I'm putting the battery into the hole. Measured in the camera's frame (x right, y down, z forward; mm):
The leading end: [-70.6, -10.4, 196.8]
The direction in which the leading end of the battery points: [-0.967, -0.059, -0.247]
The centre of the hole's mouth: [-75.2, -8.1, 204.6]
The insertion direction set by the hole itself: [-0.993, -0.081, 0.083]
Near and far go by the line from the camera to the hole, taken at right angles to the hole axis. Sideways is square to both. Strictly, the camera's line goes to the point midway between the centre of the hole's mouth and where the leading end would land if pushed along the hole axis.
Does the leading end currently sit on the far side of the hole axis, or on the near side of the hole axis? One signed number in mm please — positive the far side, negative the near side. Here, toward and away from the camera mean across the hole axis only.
-7.3

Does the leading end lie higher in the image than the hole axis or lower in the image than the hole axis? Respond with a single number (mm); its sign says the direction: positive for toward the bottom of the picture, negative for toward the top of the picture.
-2.9

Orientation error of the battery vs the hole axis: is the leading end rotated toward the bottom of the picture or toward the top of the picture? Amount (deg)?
0.8 degrees down

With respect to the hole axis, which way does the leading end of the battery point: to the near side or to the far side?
Near side
